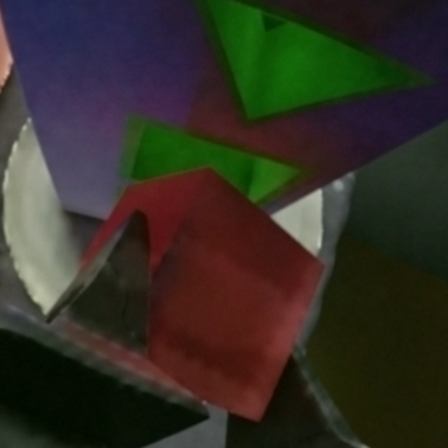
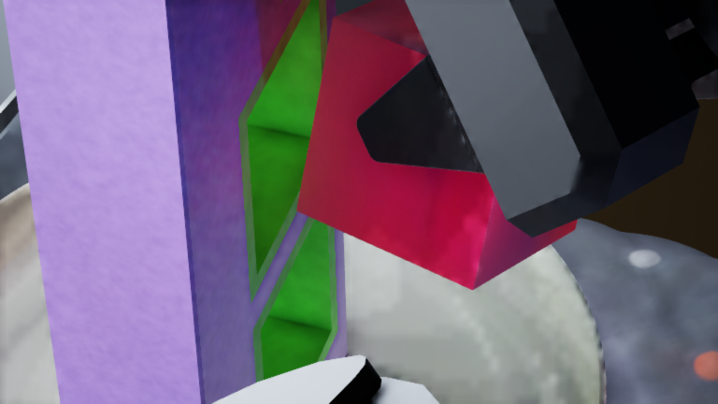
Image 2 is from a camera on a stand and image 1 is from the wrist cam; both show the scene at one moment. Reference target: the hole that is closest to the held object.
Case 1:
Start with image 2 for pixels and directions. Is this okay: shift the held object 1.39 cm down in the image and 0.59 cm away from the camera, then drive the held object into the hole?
No. Swing the held object's tail end 10.3° up in the image and 12.3° away from the camera, pivoting on its leading end. Twist it 21.9° counterclockwise, as seen from its tail end. Then make that move, and push it straight in.
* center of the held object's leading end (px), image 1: [220, 222]
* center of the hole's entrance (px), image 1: [204, 173]
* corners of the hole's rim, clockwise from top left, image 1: [143, 124], [301, 170], [246, 208], [130, 177]
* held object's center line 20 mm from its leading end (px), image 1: [192, 278]
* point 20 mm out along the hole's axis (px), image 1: [193, 227]
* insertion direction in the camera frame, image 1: [0.18, -0.96, 0.22]
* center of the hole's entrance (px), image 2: [287, 131]
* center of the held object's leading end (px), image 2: [369, 89]
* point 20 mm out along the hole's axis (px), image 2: [365, 148]
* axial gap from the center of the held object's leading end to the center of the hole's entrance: 1.95 cm
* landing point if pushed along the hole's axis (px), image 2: [293, 73]
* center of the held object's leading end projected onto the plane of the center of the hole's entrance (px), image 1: [231, 165]
